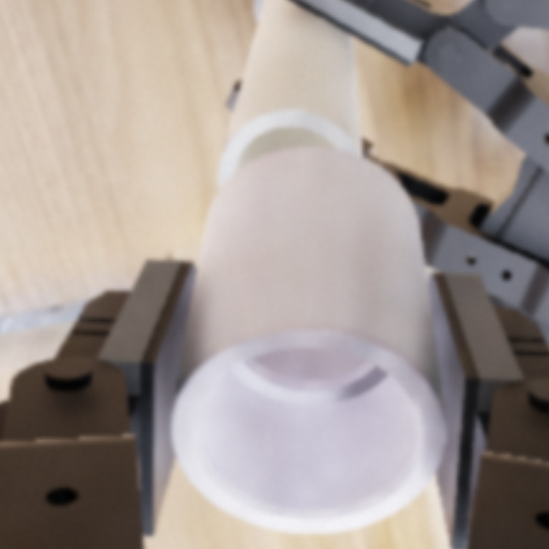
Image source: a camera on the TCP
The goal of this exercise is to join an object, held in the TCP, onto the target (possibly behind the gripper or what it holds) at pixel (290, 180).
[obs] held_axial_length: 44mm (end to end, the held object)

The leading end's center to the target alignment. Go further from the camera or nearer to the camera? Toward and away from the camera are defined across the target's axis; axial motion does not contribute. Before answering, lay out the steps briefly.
Leading end at (312, 238), target at (290, 180)
Gap along the axis ≈ 28.0 mm
Pushed straight on, it lands at (315, 172)
Its miss has a component of 9.7 px nearer to the camera
Scale that way ≈ 5.09 px/mm
Offset = 9.7 / 5.09 = 1.9 mm
Answer: further
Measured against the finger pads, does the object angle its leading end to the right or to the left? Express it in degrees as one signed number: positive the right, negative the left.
-1
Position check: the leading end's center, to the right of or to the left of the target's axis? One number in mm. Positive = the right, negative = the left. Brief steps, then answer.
Leading end at (312, 238), target at (290, 180)
Gap along the axis ≈ 28.0 mm
Pushed straight on, it lands at (315, 172)
Its miss has a component of 24.1 px to the right
Scale that way ≈ 5.49 px/mm
Offset = 24.1 / 5.49 = 4.4 mm
Answer: 4.4
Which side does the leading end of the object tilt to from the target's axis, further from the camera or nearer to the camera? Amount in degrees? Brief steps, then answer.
If it were straight, the object would be seen about 25° from end-on
It's seen about 34° from end-on
Its back end leans 34 - 25 = 9° further from the camera, so its leading end points nearer to the camera
Answer: nearer, 9 deg
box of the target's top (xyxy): [218, 112, 362, 246]
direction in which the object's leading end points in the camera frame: [0.04, -0.49, 0.87]
